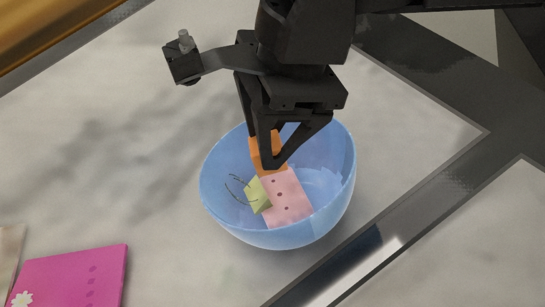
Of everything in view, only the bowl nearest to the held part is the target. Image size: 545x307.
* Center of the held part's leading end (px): (271, 163)
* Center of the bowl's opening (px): (275, 165)
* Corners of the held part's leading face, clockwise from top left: (255, 157), (284, 149), (288, 170), (258, 178)
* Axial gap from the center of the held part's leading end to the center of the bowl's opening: 2.1 mm
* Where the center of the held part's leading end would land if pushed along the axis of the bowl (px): (272, 165)
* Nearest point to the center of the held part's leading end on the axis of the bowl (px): (274, 163)

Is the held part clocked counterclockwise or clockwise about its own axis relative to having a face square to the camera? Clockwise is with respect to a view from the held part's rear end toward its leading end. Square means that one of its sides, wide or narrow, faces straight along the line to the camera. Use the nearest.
Clockwise

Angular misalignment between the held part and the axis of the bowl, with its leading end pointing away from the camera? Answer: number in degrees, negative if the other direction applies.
0
